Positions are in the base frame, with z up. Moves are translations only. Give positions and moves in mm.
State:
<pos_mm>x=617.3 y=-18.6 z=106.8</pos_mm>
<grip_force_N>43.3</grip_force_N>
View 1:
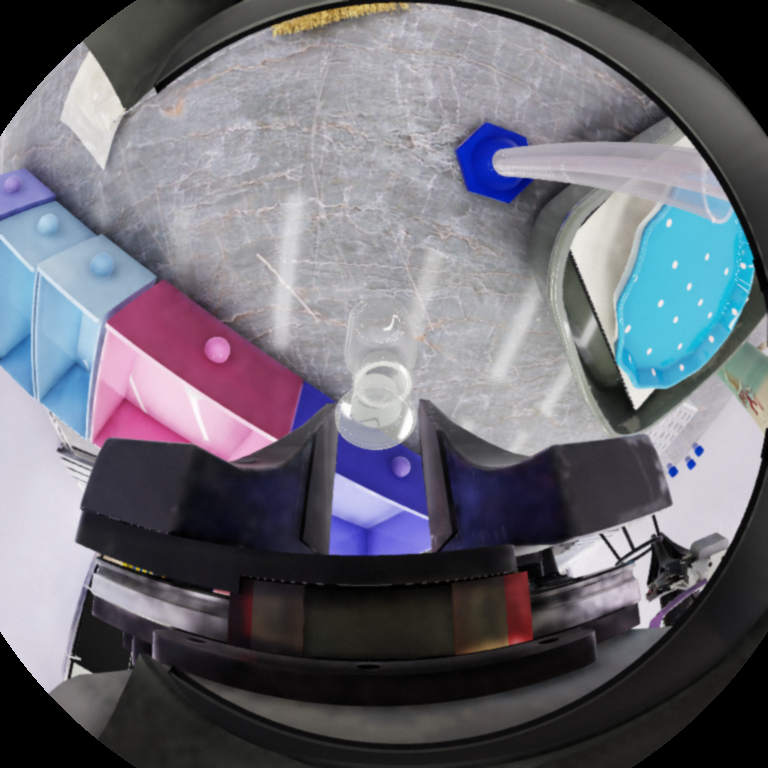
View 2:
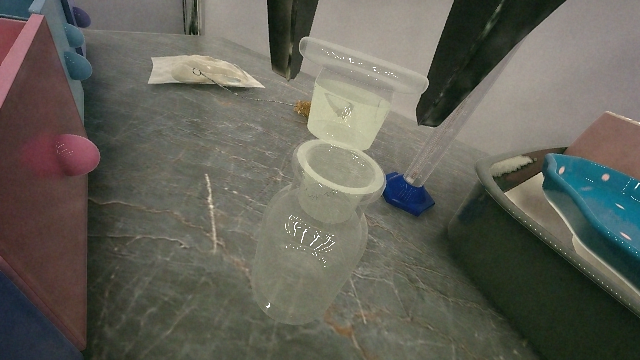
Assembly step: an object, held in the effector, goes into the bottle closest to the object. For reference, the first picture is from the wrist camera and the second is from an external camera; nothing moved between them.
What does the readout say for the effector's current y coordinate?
-18.6
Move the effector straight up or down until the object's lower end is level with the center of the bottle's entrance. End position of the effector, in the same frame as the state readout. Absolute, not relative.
x=617.3 y=-18.6 z=97.9
